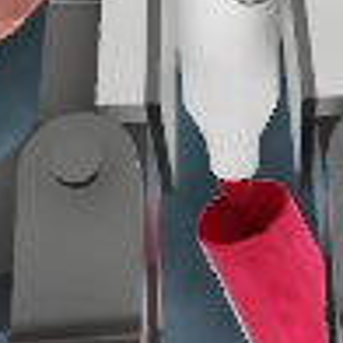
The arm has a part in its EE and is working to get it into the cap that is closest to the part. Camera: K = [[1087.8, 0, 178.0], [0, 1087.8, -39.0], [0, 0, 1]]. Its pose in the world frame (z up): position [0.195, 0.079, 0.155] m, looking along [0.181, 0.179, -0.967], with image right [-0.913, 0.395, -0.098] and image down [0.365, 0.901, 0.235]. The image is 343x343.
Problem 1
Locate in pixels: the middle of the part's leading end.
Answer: (236, 202)

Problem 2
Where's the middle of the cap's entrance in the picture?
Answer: (241, 212)

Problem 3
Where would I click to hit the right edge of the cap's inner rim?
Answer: (282, 191)

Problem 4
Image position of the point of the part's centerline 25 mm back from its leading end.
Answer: (228, 45)

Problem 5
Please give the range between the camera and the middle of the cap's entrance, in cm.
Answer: 15.9 cm

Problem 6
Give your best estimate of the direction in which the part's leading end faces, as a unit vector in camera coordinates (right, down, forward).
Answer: [0.06, 0.92, 0.38]

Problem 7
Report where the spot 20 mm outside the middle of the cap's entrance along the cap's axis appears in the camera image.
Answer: (185, 98)

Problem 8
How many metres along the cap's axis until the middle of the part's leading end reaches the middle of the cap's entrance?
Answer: 0.0017 m

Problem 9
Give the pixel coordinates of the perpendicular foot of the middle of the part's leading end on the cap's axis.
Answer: (237, 203)

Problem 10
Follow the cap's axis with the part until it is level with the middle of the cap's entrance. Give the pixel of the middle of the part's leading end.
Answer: (240, 212)

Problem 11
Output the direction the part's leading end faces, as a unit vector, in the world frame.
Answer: [0.35, 0.92, -0.16]

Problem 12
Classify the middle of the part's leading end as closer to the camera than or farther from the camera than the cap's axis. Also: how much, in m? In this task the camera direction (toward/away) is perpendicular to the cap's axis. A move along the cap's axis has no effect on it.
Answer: Farther, 0.0002 m

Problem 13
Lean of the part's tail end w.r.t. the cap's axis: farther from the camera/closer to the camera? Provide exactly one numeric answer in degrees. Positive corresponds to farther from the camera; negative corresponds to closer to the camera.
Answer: -6

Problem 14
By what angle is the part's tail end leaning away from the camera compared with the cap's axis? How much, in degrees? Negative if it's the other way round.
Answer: -6

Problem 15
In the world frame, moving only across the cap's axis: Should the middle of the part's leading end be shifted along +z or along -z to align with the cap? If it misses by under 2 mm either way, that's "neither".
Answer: neither
